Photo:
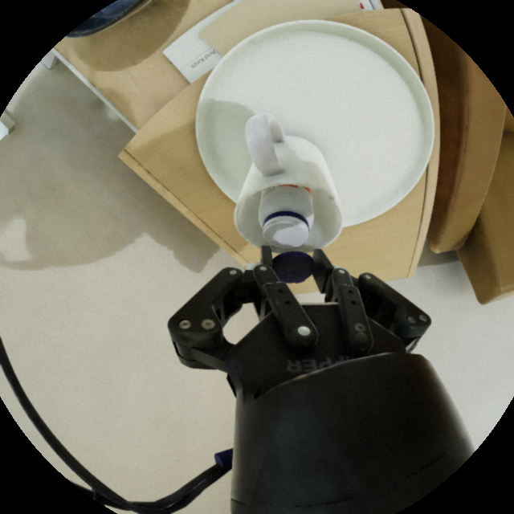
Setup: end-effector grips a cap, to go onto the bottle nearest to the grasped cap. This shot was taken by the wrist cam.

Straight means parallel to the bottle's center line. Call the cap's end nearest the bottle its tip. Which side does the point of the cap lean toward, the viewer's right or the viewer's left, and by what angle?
The viewer's left, 6°

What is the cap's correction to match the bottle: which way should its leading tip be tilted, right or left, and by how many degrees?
Right, 6 degrees

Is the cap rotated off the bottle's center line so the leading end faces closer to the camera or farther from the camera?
Farther

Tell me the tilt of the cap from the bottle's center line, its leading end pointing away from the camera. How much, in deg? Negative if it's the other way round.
9

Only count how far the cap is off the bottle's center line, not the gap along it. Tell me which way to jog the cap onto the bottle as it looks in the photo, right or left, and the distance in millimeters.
Left, 6 millimeters

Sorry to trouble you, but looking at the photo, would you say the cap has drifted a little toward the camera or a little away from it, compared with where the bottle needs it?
away

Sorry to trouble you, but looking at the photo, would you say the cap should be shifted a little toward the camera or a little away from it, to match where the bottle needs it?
toward
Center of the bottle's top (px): (285, 237)
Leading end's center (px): (291, 266)
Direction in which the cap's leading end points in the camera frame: [0.02, -0.76, 0.65]
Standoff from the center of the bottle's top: 18 mm
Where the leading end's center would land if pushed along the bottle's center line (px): (292, 249)
